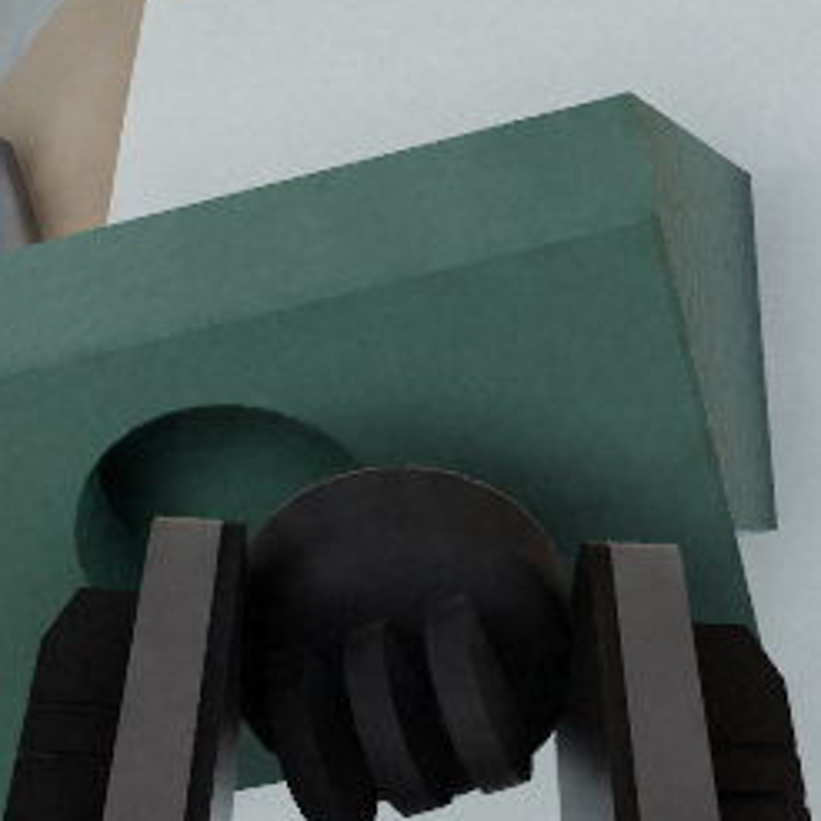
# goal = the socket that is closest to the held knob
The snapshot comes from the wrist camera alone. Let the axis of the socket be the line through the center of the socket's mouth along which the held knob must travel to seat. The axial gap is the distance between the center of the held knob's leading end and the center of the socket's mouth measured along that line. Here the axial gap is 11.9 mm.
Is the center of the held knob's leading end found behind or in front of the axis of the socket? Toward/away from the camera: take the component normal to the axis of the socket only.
In front
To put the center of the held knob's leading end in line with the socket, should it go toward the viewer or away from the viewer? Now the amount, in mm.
Away, 4.1 mm
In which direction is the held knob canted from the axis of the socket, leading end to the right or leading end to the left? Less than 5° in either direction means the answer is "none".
none
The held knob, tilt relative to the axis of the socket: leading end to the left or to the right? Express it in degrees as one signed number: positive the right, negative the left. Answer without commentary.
-1
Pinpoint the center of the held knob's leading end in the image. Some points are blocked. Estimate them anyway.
(401, 602)
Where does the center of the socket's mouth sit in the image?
(233, 542)
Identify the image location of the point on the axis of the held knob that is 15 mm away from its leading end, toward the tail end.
(400, 728)
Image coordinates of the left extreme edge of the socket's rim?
(73, 526)
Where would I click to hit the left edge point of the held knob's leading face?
(232, 588)
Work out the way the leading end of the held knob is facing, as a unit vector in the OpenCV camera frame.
[0.05, -0.50, 0.87]
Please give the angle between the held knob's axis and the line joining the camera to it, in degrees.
37°
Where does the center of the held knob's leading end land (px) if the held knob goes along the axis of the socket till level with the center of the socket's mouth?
(403, 518)
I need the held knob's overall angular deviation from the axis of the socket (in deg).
1°
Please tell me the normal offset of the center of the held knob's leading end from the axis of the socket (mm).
14.9 mm
